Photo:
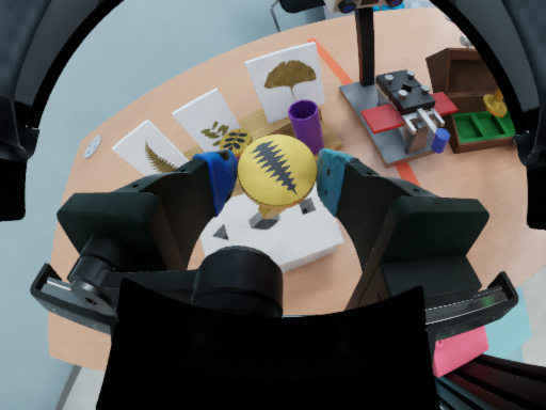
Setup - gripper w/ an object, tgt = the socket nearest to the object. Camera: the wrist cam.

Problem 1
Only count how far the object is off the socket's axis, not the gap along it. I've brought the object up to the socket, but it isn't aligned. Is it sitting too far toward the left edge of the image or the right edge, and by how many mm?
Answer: The right edge, 10.7 mm
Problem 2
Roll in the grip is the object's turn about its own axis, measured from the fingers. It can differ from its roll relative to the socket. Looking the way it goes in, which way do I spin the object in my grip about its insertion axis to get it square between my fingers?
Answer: Clockwise
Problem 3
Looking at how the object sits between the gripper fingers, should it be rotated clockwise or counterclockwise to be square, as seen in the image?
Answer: Clockwise
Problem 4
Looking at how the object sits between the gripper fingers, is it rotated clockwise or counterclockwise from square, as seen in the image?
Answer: Counterclockwise
